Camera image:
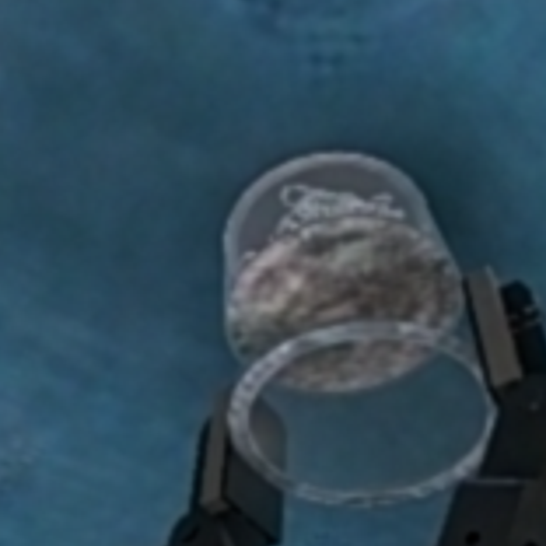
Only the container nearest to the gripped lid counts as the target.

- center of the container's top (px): [345, 312]
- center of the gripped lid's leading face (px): [367, 405]
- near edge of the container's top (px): [322, 217]
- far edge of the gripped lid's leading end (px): [384, 483]
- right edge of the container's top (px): [463, 286]
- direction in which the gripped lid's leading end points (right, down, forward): [0.00, -0.76, 0.65]
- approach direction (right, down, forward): [-0.11, -0.76, 0.64]
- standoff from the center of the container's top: 27.4 mm
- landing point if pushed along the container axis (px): [348, 321]

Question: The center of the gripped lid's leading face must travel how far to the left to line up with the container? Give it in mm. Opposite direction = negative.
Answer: 0.3

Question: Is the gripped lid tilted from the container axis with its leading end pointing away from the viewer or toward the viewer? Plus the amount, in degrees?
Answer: 2° away

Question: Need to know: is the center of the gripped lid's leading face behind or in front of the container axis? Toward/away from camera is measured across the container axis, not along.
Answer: behind

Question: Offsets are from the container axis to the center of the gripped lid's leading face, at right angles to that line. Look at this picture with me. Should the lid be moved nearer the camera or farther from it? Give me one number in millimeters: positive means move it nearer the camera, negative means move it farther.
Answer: +3.0 mm
